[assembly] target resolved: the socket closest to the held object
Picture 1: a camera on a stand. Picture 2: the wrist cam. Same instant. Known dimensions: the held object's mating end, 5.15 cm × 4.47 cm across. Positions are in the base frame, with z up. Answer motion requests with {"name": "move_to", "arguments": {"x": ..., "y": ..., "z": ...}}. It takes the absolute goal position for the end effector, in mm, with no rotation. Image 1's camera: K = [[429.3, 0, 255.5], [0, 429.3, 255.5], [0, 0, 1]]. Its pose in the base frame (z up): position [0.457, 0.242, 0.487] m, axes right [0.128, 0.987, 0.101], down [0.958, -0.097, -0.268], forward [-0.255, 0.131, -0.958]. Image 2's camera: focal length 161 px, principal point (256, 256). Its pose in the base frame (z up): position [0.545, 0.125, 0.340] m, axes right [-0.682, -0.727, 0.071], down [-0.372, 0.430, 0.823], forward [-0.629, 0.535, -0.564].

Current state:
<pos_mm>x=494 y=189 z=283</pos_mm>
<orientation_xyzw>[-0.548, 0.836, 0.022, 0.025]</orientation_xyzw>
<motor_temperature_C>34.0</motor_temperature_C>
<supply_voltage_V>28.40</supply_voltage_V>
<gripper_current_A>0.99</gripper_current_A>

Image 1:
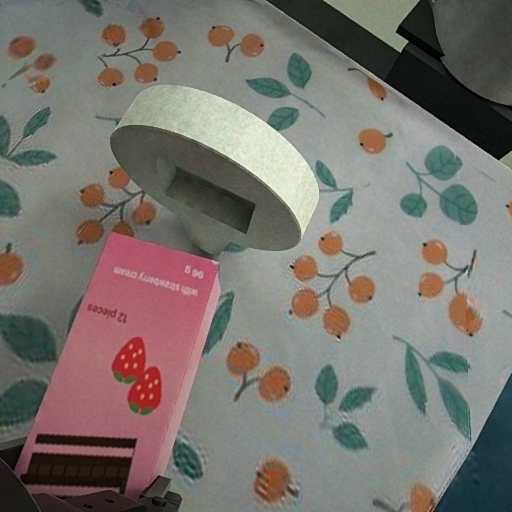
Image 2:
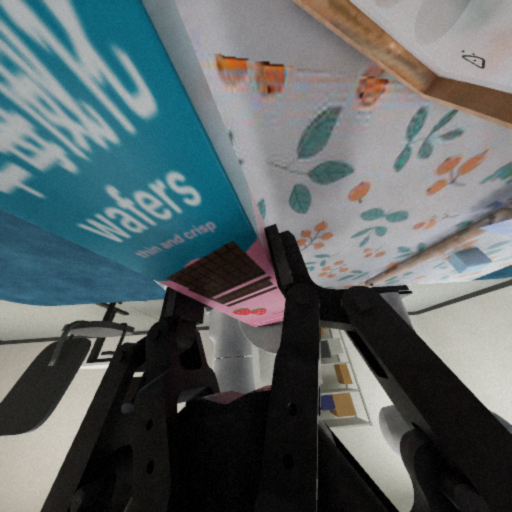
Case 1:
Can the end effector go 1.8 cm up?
{"name": "move_to", "arguments": {"x": 494, "y": 189, "z": 301}}
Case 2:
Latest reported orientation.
[-0.548, 0.836, 0.022, 0.025]
